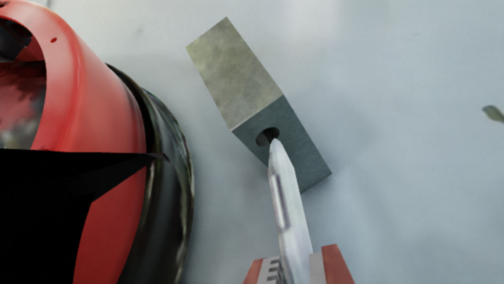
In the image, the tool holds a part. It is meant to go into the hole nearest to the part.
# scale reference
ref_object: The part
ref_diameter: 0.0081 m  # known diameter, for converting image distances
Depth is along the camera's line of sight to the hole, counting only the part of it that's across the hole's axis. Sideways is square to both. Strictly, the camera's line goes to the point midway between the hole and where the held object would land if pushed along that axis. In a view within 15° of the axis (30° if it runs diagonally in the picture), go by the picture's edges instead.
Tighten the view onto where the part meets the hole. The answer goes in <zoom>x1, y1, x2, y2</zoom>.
<zoom>230, 100, 350, 220</zoom>
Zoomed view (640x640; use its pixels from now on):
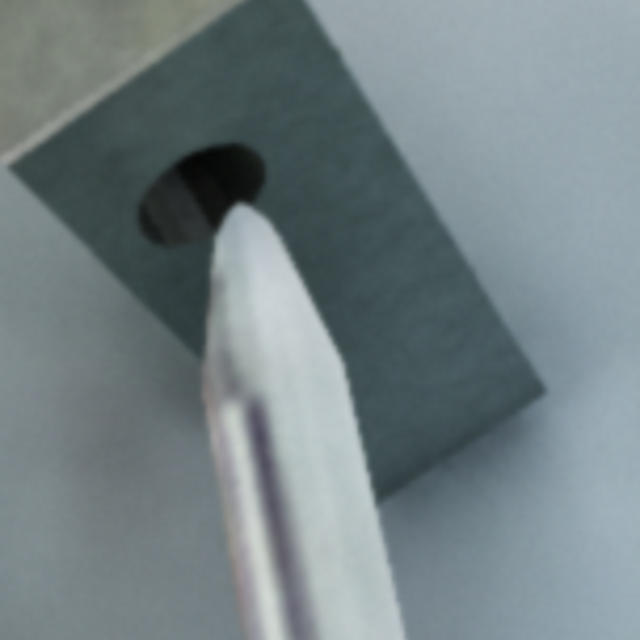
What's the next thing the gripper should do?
Tilt the part's rear end 15.9° to the right and 9.3° away from the viewer, pivoting on its leading end. Move the part 1.6 mm to the left. Then guide it straight in.
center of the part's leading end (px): [239, 209]
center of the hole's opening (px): [201, 196]
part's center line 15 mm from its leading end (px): [276, 400]
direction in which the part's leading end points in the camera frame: [-0.10, -0.73, 0.67]
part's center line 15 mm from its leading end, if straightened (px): [354, 389]
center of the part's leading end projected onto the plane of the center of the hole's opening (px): [225, 186]
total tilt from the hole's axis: 18.4°
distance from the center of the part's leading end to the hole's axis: 1.7 mm
